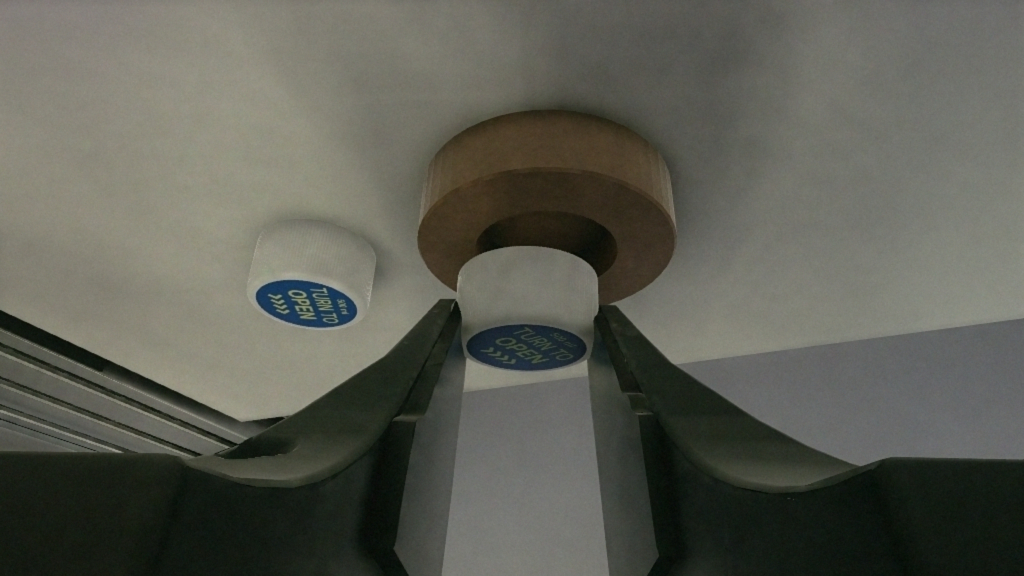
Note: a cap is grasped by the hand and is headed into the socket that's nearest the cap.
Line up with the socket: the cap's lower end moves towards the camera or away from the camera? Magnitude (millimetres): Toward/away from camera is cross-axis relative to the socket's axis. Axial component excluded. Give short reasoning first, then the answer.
Leading end at (527, 281), socket at (545, 253)
Gap along the axis ≈ 5.8 mm
Pushed straight in, it lands at (527, 258)
Its miss has a component of 5.4 px away from the camera
Scale that way ≈ 2.48 px/mm
Offset = 5.4 / 2.48 = 2.2 mm
So: towards, 2.2 mm

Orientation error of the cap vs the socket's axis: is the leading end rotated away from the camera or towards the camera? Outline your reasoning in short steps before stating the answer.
If it were straight, the cap would be seen about 59° from end-on
It's seen about 62° from end-on
Its tail end leans 62 - 59 = 3° away from the camera, so its leading end points towards the camera
So: towards

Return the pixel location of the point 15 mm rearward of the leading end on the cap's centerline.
(526, 345)

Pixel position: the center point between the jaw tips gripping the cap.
(526, 296)

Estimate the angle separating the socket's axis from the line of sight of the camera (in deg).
57°

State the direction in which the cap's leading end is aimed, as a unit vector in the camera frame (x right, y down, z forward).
[0.03, -0.89, 0.46]

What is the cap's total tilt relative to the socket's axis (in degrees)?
3°
